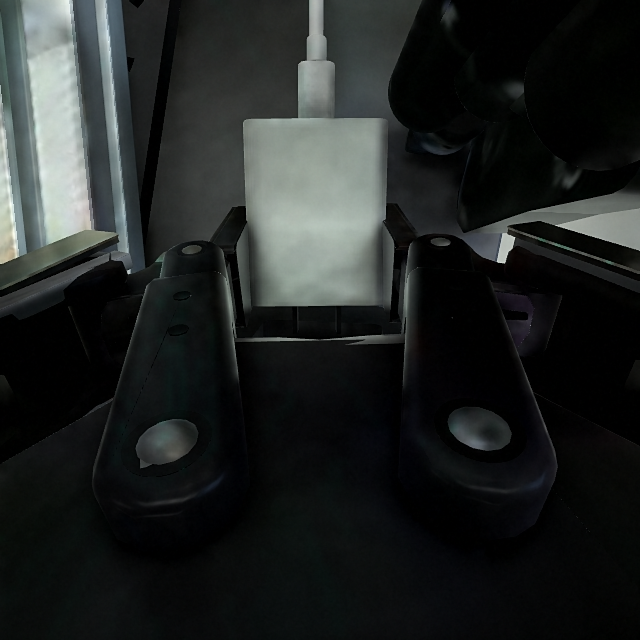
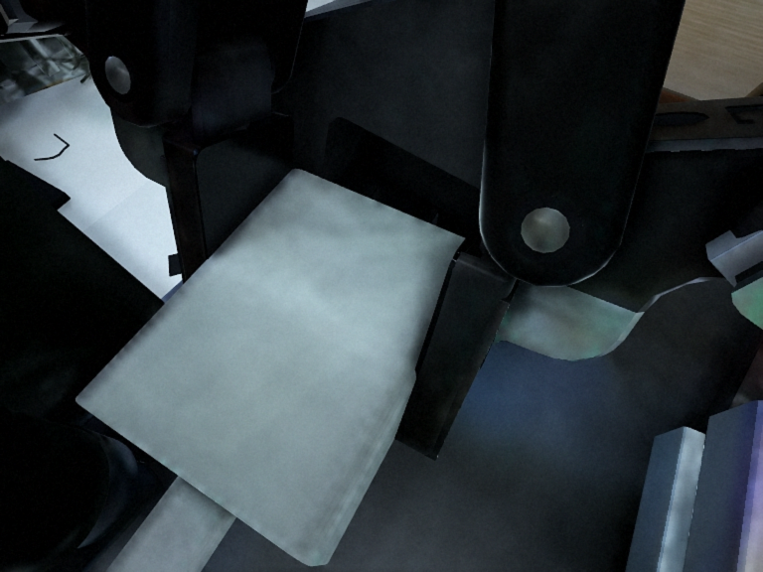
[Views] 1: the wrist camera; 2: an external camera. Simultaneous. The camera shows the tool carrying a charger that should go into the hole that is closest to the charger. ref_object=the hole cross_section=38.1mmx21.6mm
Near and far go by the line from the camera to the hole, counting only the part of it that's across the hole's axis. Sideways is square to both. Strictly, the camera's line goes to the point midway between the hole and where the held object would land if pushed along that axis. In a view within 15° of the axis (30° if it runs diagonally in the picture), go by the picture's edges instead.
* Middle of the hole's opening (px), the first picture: (318, 334)
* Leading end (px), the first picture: (317, 332)
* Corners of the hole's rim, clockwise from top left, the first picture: (265, 319), (382, 324), (383, 354), (244, 347)
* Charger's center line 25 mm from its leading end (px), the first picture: (316, 246)
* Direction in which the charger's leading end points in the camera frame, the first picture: [0.01, 0.99, 0.16]
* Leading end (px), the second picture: (404, 206)
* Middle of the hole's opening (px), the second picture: (405, 204)
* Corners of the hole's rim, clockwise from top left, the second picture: (330, 110), (519, 209), (471, 287), (318, 200)
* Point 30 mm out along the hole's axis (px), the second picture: (315, 305)
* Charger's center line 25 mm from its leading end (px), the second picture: (333, 307)
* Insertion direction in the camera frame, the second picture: [0.49, -0.62, 0.62]
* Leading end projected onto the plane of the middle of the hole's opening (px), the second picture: (406, 204)
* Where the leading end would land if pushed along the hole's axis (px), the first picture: (317, 335)

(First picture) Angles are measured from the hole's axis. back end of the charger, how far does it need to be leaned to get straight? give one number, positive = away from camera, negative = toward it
-12°

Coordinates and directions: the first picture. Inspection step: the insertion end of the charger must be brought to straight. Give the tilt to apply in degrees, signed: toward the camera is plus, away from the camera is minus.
-12°

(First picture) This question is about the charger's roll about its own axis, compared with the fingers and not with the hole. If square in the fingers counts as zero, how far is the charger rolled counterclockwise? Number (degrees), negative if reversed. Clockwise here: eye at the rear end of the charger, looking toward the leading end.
-1

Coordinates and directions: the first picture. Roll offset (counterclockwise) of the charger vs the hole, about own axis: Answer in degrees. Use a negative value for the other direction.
8

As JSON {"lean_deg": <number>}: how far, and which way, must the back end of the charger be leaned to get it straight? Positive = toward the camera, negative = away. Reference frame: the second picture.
{"lean_deg": 11}

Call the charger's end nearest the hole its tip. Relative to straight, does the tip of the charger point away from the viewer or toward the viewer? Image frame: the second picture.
toward
